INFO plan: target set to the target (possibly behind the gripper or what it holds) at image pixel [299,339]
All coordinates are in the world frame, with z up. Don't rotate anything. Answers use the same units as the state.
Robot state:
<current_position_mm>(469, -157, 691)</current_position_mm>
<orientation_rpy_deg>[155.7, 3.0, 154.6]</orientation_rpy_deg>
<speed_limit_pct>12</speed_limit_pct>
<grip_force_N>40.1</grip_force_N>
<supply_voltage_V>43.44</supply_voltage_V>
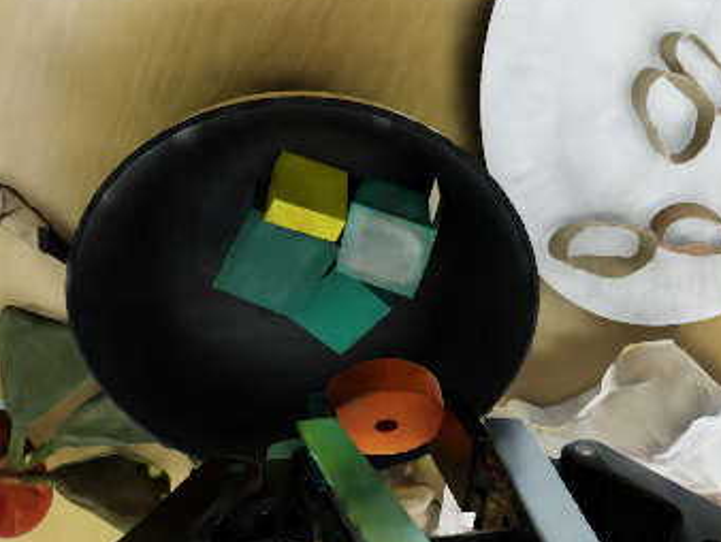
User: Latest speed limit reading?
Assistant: 12%

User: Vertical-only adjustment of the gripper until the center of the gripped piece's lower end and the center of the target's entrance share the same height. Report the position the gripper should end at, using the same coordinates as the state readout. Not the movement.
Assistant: (469, -157, 660)

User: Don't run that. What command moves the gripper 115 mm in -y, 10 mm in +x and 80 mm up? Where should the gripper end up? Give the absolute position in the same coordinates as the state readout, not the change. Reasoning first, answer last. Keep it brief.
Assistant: Now at (469, -157, 691)
Move by (10, -115, 80)
x: 469 + 10 = 479
y: -157 - 115 = -272
z: 691 + 80 = 771
Answer: (479, -272, 771)
